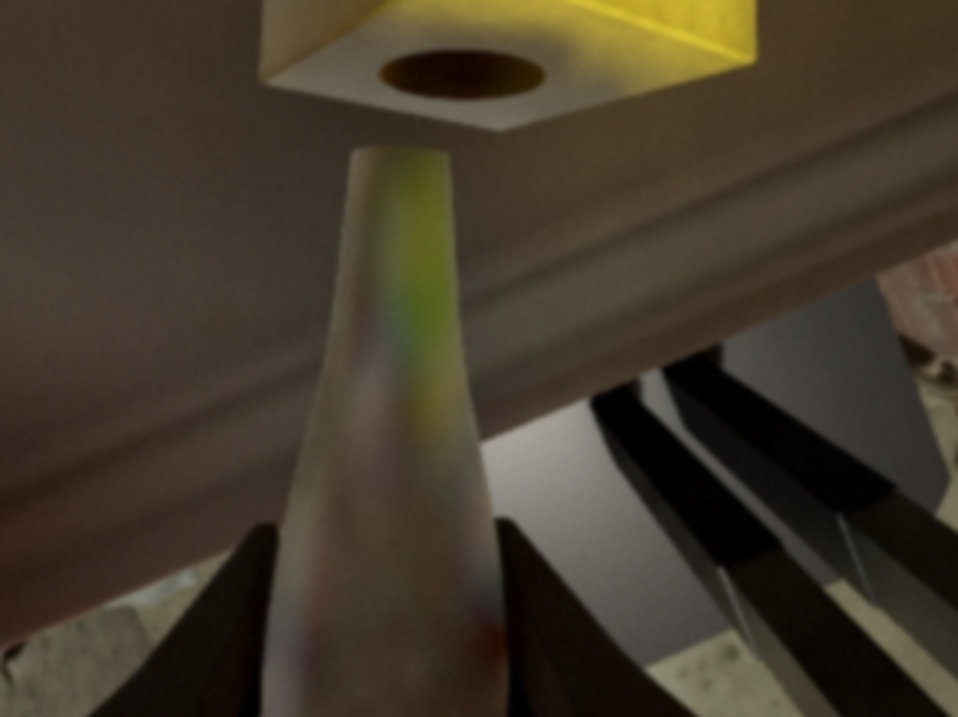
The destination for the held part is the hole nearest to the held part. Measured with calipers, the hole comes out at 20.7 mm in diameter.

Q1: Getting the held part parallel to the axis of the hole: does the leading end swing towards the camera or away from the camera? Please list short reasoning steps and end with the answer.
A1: If it were straight, the held part would be seen about 78° from end-on
It's seen about 84° from end-on
Its tail end leans 84 - 78 = 6° away from the camera, so its leading end points towards the camera
Answer: away
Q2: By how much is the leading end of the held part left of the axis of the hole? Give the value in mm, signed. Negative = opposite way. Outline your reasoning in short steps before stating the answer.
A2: Leading end at [400, 152], hole at [461, 77]
Gap along the axis ≈ 9.6 mm
Pushed straight in, it lands at [403, 76]
Its miss has a component of 58.2 px left
Scale that way ≈ 8.02 px/mm
Offset = 58.2 / 8.02 = 7.3 mm
Answer: 7.3
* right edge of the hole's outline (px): [545, 80]
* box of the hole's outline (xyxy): [378, 49, 546, 100]
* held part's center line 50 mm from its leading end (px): [388, 562]
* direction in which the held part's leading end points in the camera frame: [0.03, -1.00, 0.03]
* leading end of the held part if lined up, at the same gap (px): [459, 153]
